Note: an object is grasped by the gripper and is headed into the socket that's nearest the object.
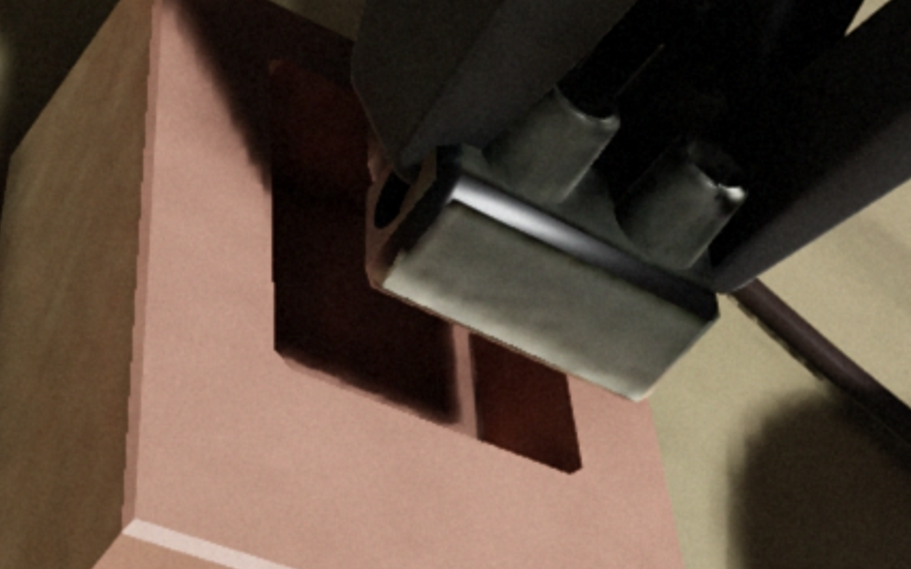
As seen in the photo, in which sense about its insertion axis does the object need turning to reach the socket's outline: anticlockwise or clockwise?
anticlockwise
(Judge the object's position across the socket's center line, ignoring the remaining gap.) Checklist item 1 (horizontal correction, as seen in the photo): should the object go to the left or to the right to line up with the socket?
Left
